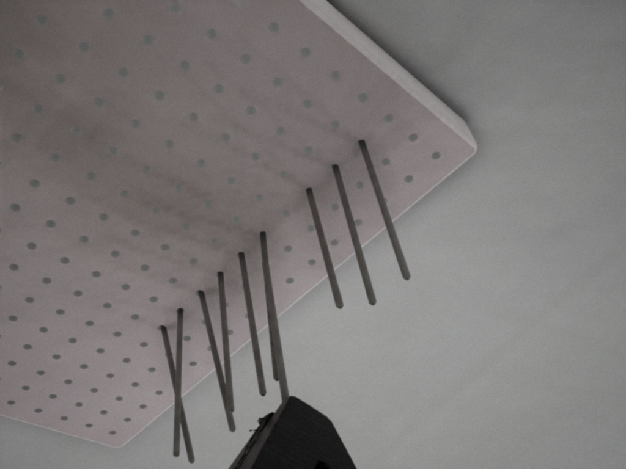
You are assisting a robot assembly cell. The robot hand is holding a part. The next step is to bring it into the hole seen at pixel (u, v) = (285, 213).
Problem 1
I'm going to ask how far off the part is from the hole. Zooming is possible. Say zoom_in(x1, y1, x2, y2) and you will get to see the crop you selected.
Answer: zoom_in(140, 170, 330, 360)
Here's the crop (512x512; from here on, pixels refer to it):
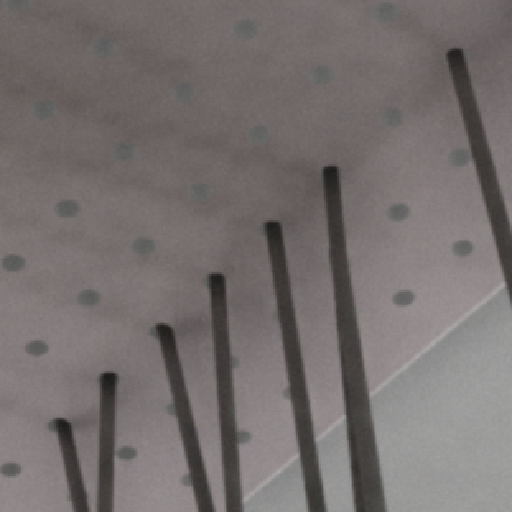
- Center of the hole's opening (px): (392,117)
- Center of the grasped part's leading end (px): (336,246)
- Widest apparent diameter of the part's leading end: 18 px
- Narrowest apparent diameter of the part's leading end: 13 px
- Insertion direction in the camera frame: [-0.15, -0.69, 0.70]
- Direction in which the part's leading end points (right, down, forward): [-0.15, -0.65, 0.75]
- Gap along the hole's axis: 18.5 mm
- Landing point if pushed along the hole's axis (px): (318,116)
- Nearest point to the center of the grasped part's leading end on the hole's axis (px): (416,246)
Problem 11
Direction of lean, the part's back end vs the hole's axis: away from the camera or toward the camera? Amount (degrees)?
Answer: Toward, 3°
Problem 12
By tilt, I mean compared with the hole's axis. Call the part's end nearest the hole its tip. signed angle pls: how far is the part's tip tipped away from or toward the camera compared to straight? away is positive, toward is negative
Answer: +3°
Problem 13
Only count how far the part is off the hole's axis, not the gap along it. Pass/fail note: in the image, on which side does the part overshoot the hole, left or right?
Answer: Left
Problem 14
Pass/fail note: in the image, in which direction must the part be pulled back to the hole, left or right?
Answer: Right
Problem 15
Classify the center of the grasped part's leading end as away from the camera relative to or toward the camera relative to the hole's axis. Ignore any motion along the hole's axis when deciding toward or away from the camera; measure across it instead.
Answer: Toward
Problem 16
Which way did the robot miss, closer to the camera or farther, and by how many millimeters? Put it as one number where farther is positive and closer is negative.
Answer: -1.8 mm
